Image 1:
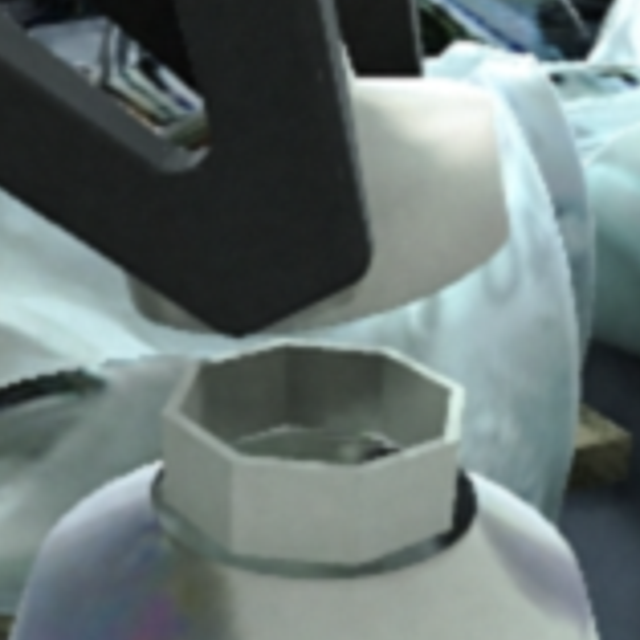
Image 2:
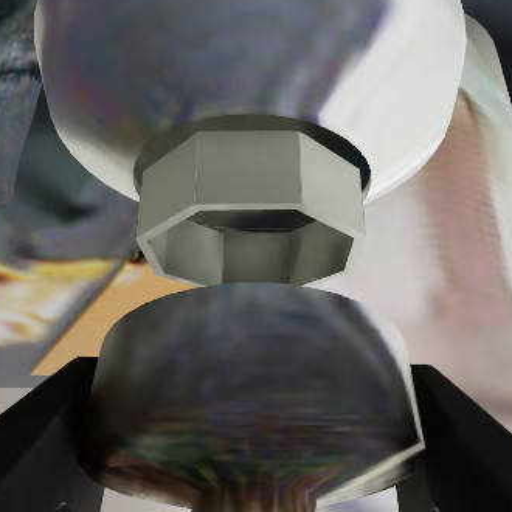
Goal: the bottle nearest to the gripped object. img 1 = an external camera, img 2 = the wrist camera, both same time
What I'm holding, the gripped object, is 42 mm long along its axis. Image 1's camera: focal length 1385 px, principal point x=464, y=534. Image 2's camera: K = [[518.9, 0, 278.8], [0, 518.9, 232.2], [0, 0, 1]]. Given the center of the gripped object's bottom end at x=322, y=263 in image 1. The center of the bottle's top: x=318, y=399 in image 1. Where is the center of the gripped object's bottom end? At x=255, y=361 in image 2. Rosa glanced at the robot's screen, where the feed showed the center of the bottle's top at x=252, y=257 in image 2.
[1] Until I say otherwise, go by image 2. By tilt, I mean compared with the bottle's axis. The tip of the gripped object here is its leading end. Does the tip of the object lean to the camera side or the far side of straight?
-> It leans to the far side, by 13.4°.
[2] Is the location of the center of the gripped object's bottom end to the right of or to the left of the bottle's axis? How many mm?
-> right, 0.5 mm
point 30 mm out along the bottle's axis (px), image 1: x=324, y=101
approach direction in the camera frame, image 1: [-0.07, 0.85, 0.52]
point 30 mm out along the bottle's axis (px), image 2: x=249, y=502
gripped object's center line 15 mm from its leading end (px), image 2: x=254, y=491
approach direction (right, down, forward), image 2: [-0.01, -0.89, 0.45]
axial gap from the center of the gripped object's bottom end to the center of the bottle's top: 14.3 mm
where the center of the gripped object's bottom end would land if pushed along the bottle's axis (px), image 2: x=256, y=257
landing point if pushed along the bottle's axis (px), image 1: x=319, y=397
